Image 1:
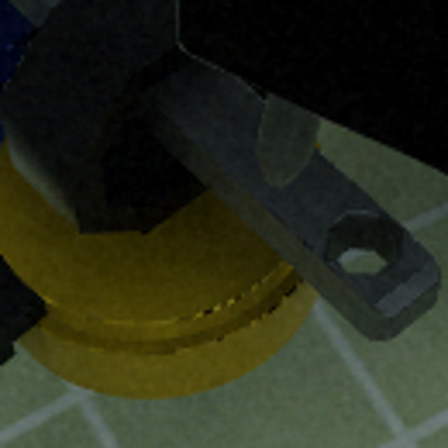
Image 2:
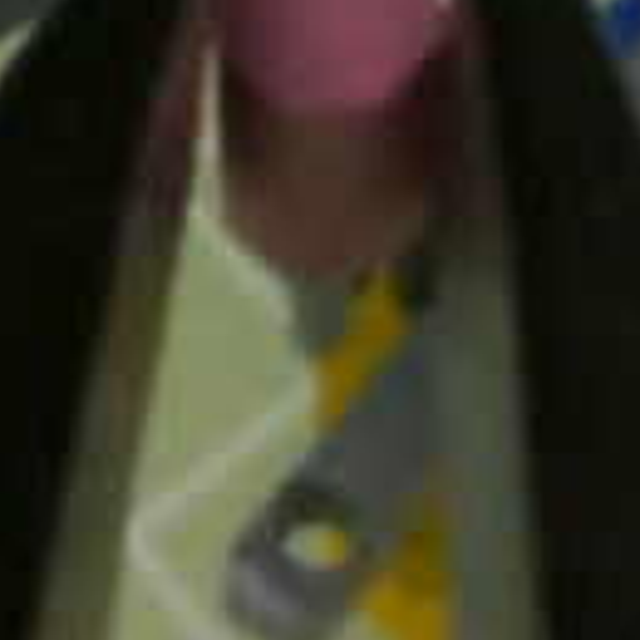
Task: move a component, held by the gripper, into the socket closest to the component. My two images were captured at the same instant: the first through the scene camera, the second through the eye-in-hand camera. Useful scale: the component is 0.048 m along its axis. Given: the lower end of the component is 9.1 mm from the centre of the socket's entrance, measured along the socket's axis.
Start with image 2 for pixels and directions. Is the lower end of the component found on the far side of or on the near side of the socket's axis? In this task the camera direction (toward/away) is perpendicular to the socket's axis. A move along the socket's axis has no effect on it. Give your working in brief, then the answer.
Image 2: lower end at (318, 353), socket at (319, 522)
Image 1: lower end at (276, 179), socket at (363, 243)
Let g be the gap along the axis, d the offset away from image 2's camera, and s the offset to the right in image 2
s ≈ -0.3 mm
In image 2 it looks 12.2 mm out along the axis: 0.48 g + 0.88 d = 12.2
In image 1 it looks -8.9 mm across the axis (right is positive): -1.0 d + 0.08 s = -8.9
Solving: g = 9.1 mm, d = 8.9 mm
=> Far side
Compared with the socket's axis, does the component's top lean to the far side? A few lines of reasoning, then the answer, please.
Lower end at (318, 353)
30 mm back along its center line: (323, 154)
If it were straight, that would be at (323, 109)
The difference has a component of 42.6 px to the near side
At about 11.28 px/mm, that's 42.6 / 11.28 = 3.8 mm
Its top leans asin(3.8 / 30) = 7° that way, so its lower end points to the far side
=> No
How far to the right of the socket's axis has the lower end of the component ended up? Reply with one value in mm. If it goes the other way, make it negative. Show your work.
Lower end at (318, 353), socket at (319, 522)
Gap along the axis ≈ 9.1 mm
Pushed straight in, it lands at (317, 417)
Its miss has a component of 3.9 px left
Scale that way ≈ 12.02 px/mm
Offset = 3.9 / 12.02 = 0.3 mm
=> -0.3
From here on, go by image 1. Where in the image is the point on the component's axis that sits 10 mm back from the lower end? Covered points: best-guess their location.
(292, 117)
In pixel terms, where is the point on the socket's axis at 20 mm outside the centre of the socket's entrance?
(378, 122)
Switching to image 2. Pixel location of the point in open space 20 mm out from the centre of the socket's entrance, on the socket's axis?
(322, 376)
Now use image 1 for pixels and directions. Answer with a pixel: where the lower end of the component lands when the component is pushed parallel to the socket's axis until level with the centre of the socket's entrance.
(275, 231)
